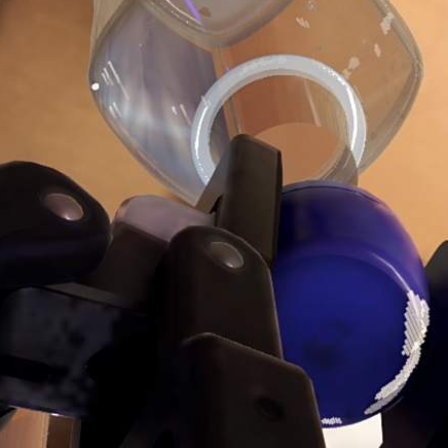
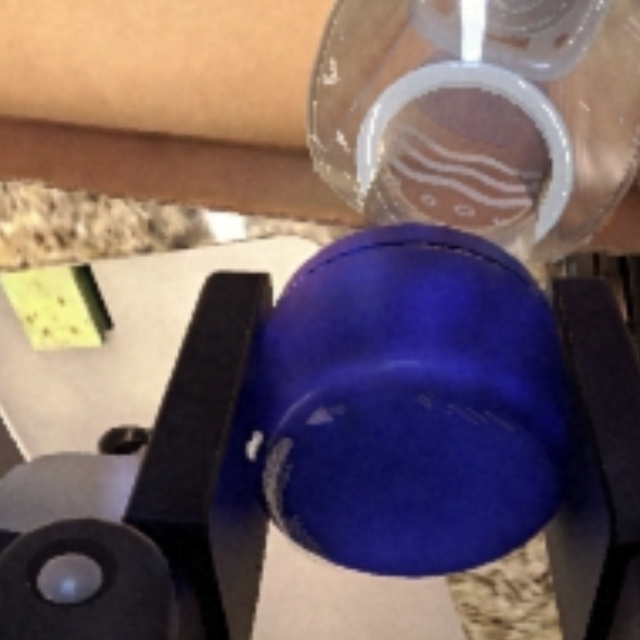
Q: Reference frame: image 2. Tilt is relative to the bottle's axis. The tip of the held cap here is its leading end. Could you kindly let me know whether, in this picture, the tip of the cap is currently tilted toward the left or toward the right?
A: The tip is tilted toward the left.
